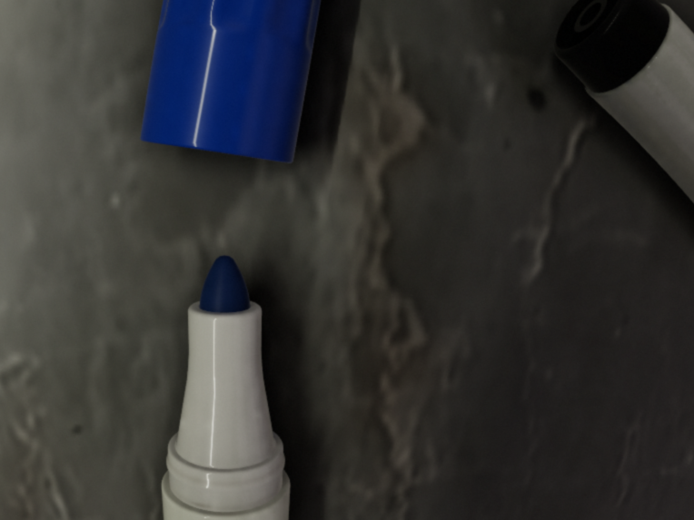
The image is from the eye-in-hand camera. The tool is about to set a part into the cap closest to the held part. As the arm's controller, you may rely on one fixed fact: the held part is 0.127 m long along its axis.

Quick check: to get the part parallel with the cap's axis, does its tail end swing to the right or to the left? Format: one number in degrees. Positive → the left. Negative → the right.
9

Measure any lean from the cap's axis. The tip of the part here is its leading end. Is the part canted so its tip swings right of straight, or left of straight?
Left

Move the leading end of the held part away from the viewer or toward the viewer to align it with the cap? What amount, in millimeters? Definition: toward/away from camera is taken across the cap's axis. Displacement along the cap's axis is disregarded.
Unclear from this view: probably between 2 mm toward and 13 mm away. A closer look or another angle would help.
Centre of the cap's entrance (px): (216, 150)
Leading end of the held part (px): (224, 255)
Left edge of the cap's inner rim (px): (149, 141)
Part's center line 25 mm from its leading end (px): (225, 490)
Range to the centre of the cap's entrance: 5.6 cm
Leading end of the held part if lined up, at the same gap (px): (201, 247)
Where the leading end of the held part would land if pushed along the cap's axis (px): (241, 154)
